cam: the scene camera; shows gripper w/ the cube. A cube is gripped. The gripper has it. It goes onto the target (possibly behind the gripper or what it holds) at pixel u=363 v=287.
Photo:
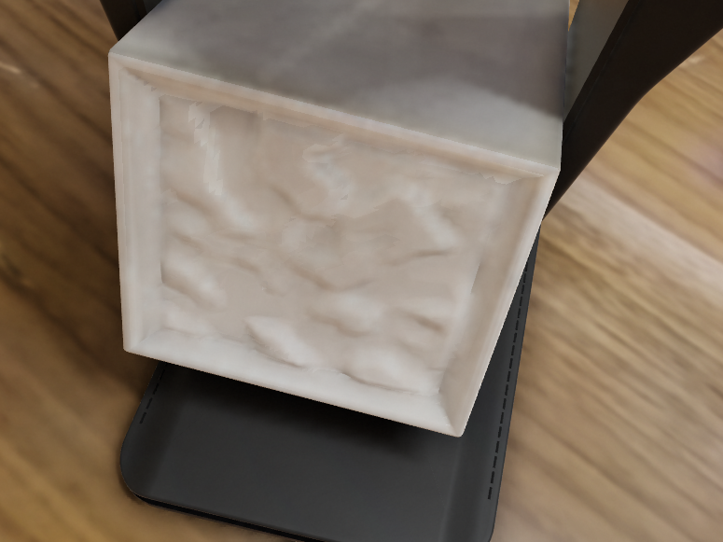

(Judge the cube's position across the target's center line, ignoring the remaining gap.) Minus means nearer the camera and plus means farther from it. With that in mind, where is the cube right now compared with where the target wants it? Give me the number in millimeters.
-3.4 mm

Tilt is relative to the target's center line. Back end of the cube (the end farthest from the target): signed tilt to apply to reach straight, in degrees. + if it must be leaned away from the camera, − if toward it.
-16°

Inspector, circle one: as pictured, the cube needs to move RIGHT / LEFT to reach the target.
Right

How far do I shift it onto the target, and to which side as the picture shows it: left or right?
5.0 mm to the right

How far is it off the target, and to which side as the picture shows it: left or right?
5.0 mm to the left

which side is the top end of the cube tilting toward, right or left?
right
